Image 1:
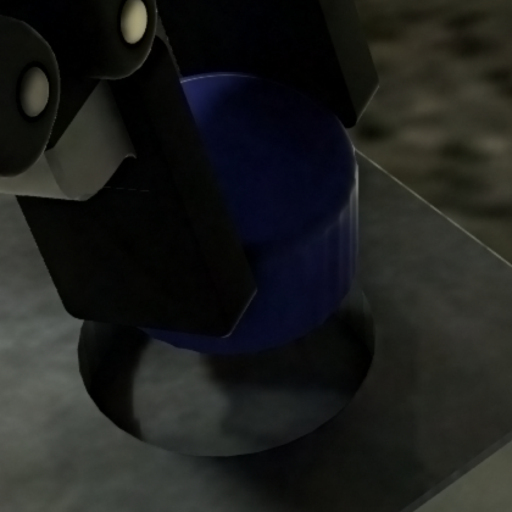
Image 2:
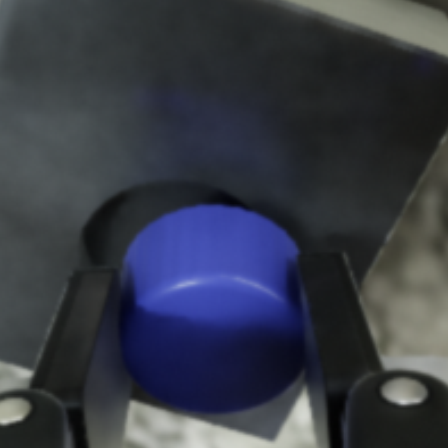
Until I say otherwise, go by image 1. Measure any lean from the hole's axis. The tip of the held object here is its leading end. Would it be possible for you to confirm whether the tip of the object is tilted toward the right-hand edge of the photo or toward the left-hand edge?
It is tilted toward the left-hand edge.
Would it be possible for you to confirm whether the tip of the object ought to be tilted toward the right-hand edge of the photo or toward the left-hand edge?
It ought to be tilted toward the right-hand edge.
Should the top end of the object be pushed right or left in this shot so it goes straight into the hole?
Left.
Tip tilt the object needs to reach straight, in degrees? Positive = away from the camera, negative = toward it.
-3°
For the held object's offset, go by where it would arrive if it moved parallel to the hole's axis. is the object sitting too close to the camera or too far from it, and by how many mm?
too far from the camera, 7.1 mm
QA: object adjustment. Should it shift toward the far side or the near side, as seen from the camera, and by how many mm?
Near side, 7.1 mm
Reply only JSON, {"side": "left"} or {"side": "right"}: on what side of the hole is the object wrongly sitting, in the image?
{"side": "right"}
